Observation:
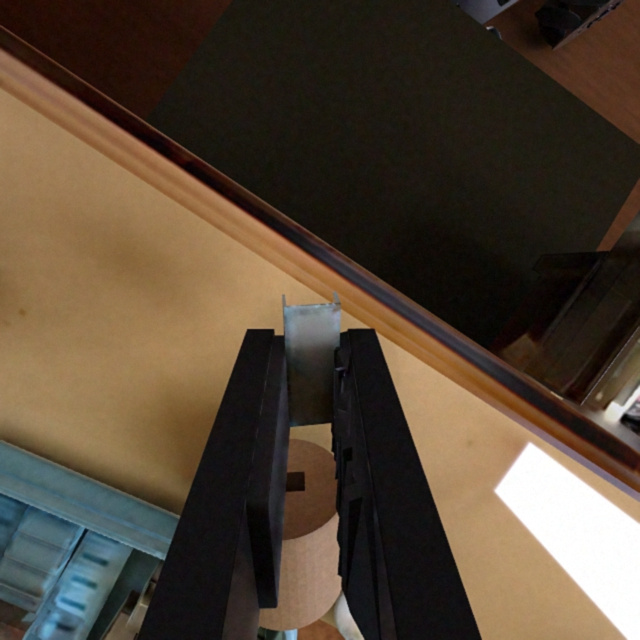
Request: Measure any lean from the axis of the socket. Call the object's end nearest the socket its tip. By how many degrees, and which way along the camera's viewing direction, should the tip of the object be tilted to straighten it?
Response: 4° toward the camera
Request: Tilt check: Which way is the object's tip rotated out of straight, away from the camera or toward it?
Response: The tip is rotated 4° away from the camera.
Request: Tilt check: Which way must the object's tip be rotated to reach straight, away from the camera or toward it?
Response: The tip must be rotated 4° toward the camera.
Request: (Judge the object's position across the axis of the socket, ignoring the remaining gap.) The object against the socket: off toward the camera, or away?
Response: toward the camera
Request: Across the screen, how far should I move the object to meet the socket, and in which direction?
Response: 8.6 mm to the left
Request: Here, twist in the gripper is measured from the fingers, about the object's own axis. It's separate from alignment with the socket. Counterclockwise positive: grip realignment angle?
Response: -7°
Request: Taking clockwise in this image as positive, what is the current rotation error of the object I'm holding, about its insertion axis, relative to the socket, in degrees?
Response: -4°
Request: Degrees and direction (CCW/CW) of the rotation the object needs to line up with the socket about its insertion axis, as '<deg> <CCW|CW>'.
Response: 4 CW
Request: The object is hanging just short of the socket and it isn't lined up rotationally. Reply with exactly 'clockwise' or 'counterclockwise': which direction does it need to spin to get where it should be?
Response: clockwise
